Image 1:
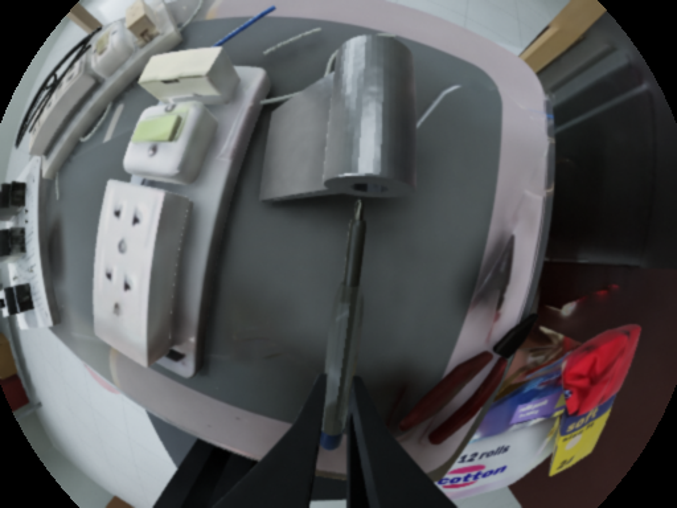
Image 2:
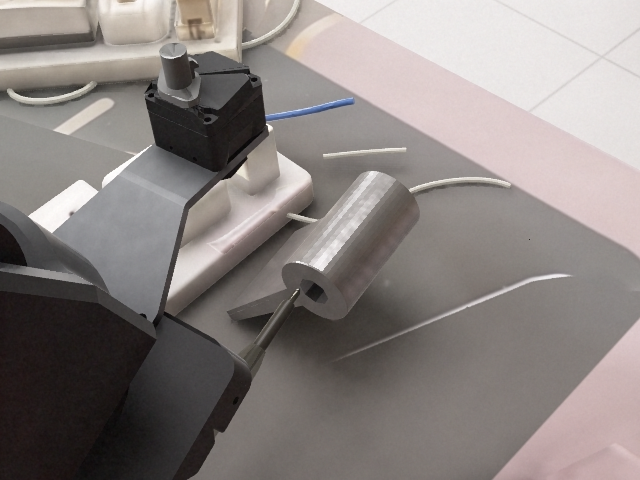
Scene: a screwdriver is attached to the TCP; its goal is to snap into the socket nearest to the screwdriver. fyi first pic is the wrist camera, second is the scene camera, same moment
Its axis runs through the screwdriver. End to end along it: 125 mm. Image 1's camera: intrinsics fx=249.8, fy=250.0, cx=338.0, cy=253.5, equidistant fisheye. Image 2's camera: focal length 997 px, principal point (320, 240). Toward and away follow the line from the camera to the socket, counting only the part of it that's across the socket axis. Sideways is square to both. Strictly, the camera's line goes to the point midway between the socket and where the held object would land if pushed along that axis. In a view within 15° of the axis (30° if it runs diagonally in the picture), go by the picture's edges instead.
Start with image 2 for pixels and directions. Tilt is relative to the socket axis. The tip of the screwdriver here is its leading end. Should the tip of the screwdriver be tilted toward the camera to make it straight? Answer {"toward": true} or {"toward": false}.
{"toward": false}
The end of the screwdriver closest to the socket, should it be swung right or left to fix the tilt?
It should be swung right.
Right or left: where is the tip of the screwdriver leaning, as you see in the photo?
left
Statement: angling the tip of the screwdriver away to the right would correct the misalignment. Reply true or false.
true
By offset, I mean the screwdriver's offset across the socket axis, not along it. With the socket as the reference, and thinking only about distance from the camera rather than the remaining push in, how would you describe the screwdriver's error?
Closer to the camera than the target
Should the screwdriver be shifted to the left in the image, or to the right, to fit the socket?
It should be shifted to the right.
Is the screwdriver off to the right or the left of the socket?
It's off to the left.
